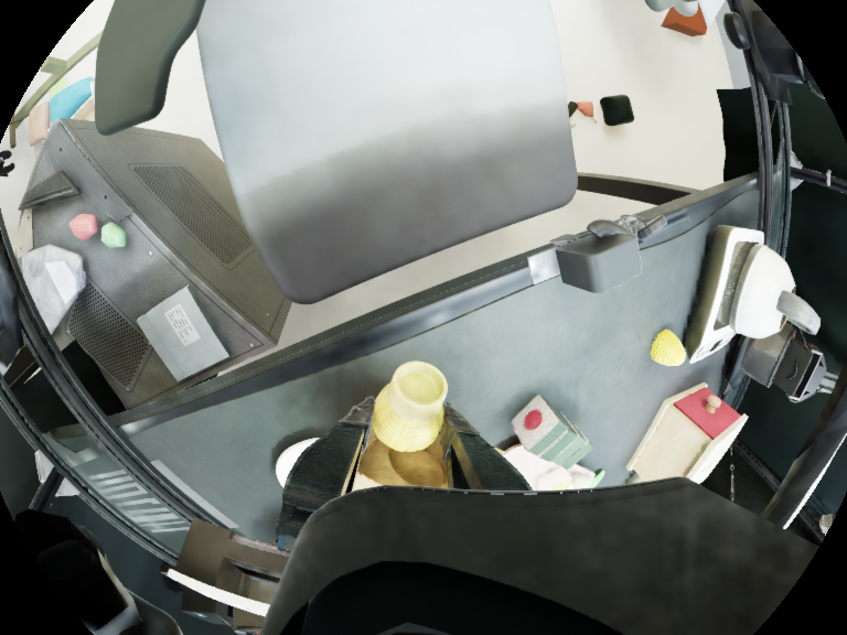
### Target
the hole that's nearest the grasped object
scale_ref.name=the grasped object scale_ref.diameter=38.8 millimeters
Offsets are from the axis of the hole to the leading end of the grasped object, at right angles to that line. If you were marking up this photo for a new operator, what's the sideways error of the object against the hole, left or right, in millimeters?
Left, 17.8 mm
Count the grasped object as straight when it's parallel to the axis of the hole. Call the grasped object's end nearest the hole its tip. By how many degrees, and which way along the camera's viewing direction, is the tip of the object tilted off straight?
9° away from the camera
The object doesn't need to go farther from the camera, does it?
No, it doesn't.
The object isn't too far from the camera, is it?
Yes, it is.
